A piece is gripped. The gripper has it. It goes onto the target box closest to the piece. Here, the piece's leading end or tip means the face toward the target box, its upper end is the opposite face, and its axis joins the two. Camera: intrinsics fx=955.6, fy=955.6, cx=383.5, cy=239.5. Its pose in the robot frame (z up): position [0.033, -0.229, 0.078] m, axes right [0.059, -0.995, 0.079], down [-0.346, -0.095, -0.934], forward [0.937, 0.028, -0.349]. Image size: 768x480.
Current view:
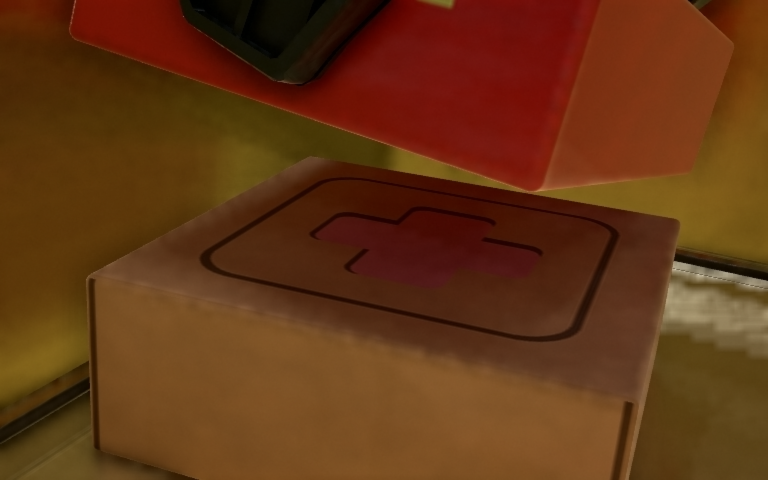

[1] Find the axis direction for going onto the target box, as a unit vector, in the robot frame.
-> [0.00, 0.00, -1.00]

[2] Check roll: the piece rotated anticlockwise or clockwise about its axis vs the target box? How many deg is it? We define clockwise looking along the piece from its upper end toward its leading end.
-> 8° clockwise

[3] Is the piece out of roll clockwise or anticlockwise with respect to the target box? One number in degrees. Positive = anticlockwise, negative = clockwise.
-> -8

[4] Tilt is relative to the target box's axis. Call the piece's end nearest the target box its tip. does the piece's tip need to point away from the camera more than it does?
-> yes

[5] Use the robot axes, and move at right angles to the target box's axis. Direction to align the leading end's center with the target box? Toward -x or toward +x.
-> -x

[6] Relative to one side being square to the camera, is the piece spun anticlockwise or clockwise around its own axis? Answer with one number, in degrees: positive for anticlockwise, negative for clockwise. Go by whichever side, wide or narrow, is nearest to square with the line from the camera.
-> -22

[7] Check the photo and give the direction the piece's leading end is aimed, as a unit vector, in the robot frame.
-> [-0.14, 0.18, -0.97]

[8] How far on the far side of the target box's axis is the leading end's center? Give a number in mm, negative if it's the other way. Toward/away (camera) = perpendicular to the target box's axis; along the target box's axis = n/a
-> 12.9

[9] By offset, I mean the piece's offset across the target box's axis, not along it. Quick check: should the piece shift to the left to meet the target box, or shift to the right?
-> It should shift to the left.

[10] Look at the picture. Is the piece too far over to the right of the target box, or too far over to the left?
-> right

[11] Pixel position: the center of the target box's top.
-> (426, 240)

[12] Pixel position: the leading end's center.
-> (444, 121)

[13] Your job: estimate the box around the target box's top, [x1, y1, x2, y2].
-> [78, 150, 684, 406]

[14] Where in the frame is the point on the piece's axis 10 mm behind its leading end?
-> (465, 47)

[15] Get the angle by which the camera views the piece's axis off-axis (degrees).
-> 85

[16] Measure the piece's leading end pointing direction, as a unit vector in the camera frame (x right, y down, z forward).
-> [-0.26, 0.94, 0.21]

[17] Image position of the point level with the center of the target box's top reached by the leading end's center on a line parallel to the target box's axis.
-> (435, 209)

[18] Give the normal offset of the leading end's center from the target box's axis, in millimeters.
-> 12.9
